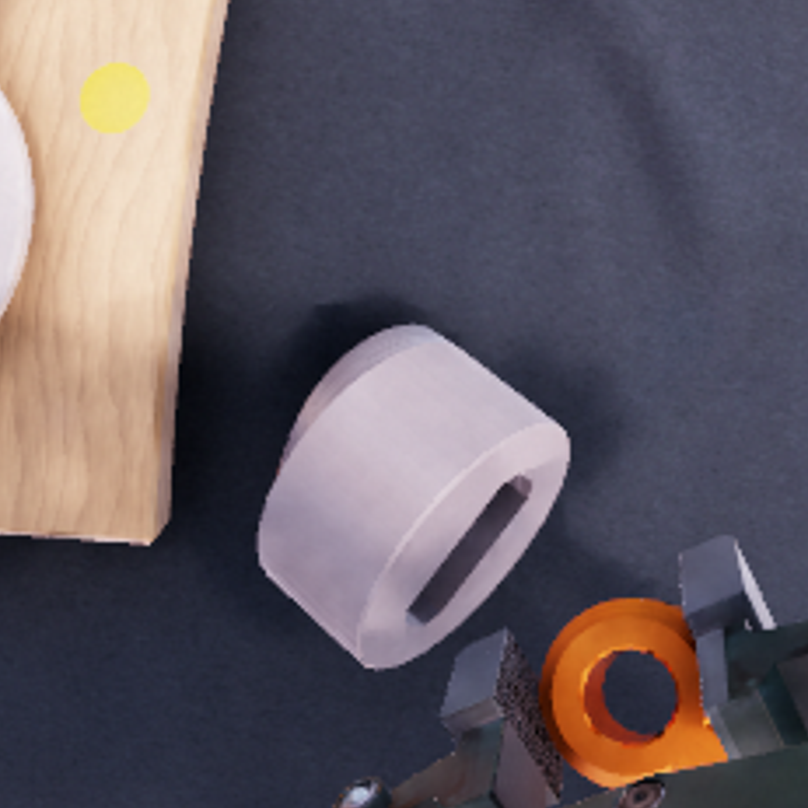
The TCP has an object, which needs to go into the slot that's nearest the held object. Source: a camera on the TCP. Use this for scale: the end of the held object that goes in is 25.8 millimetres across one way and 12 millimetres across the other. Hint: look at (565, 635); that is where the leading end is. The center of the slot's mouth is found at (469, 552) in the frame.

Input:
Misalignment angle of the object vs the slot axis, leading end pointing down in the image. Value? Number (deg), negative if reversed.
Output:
1

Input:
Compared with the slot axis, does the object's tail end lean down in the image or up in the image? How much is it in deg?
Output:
1° up

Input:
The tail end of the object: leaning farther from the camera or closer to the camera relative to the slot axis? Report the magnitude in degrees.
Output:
1° farther

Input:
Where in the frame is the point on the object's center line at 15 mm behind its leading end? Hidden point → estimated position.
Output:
(649, 702)

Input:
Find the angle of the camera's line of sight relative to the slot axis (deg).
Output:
71

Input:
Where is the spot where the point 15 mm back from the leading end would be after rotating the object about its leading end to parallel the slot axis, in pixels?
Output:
(648, 703)

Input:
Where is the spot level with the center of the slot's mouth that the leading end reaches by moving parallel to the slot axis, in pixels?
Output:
(465, 551)
